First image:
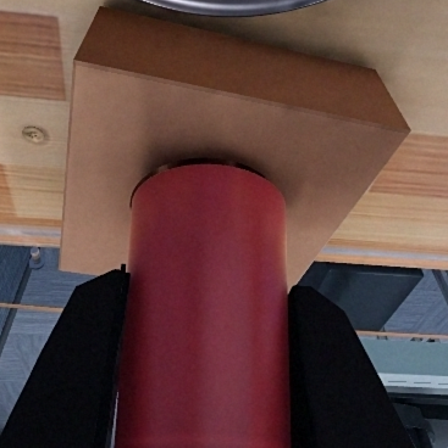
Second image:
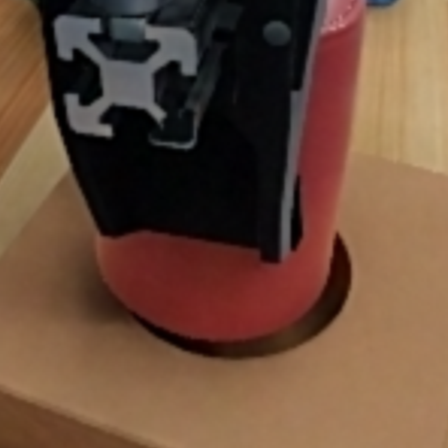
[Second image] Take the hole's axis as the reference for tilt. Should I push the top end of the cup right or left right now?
Left

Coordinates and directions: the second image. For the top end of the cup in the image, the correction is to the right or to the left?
left

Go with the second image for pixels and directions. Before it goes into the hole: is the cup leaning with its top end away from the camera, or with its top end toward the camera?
toward

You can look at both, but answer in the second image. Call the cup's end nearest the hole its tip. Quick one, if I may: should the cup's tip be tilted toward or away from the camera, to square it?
Toward

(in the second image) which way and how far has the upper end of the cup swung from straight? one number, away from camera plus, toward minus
-1.8°

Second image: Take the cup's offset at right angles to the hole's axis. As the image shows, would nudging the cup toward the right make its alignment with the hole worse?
No

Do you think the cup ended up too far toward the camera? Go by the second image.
No

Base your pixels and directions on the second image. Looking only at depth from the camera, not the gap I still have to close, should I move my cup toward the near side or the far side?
Toward the near side.
